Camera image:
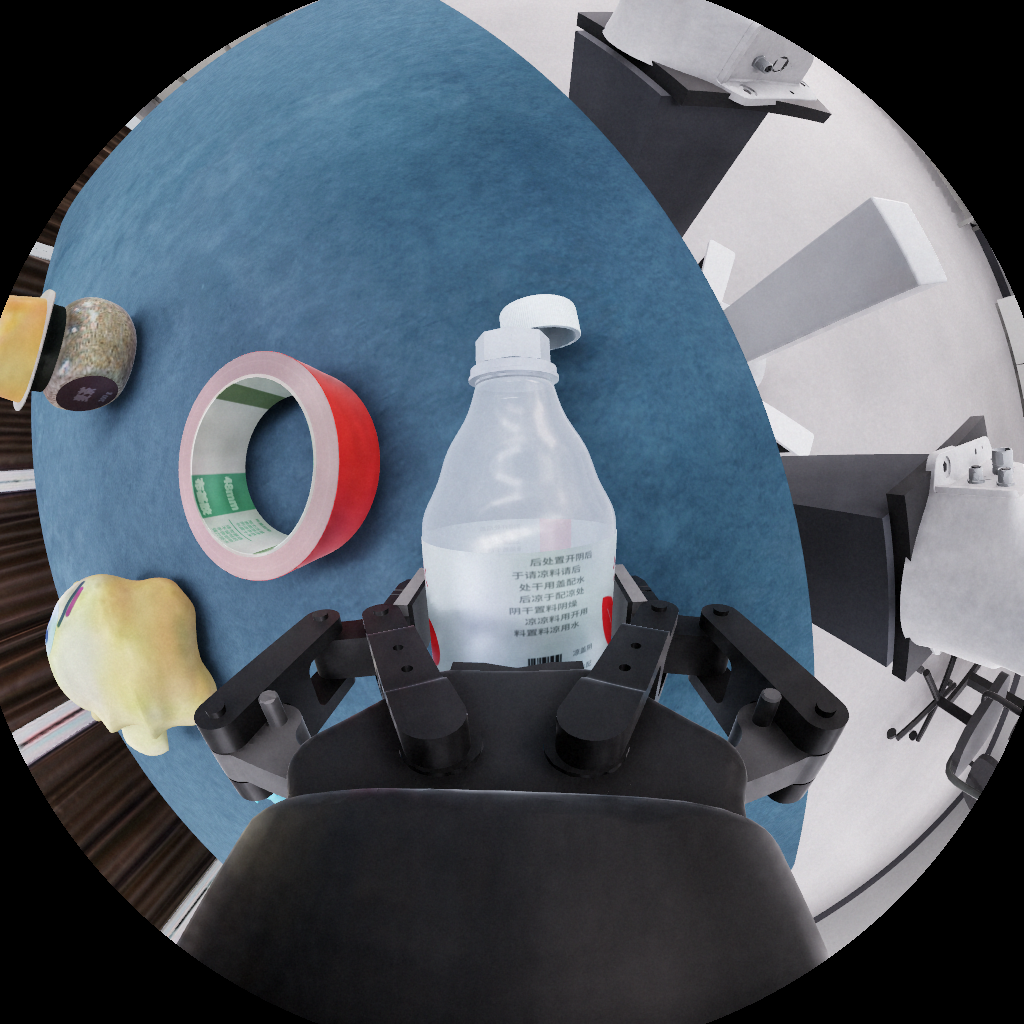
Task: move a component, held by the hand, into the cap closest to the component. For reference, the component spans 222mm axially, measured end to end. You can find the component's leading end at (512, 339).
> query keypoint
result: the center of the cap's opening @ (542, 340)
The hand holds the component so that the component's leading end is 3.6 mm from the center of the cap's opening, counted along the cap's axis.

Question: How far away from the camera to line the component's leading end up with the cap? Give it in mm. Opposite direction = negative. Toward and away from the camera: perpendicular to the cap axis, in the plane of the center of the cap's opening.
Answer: 15.7

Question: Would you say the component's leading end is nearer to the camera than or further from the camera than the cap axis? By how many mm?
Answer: nearer, 15.7 mm

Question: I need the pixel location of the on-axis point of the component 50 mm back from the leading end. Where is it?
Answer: (516, 476)

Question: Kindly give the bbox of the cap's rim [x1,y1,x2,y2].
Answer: [507, 327, 576, 351]

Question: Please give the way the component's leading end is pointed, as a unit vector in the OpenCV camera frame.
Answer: [-0.03, -0.99, -0.11]

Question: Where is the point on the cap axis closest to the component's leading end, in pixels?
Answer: (543, 348)

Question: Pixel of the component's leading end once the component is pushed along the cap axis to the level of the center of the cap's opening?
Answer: (510, 330)
